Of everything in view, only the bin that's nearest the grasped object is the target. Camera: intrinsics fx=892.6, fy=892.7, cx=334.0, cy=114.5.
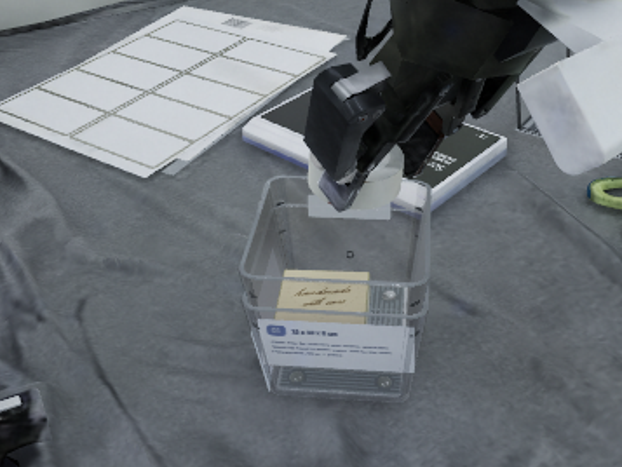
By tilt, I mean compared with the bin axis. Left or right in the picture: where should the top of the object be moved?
Left
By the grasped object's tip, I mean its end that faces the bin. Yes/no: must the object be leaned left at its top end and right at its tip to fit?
yes
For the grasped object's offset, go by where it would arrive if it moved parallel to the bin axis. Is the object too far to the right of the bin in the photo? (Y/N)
Y
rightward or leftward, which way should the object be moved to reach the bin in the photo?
leftward
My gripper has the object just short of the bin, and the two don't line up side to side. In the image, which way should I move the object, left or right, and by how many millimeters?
Left, 8.2 mm
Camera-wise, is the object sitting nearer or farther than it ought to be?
farther
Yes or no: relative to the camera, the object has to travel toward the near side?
Yes
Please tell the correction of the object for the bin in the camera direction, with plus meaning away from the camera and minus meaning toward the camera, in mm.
-19.2 mm
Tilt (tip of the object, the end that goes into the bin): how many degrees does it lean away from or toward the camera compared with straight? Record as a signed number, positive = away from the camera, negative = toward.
3°
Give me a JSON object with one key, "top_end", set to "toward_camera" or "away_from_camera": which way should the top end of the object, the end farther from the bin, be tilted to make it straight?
{"top_end": "away_from_camera"}
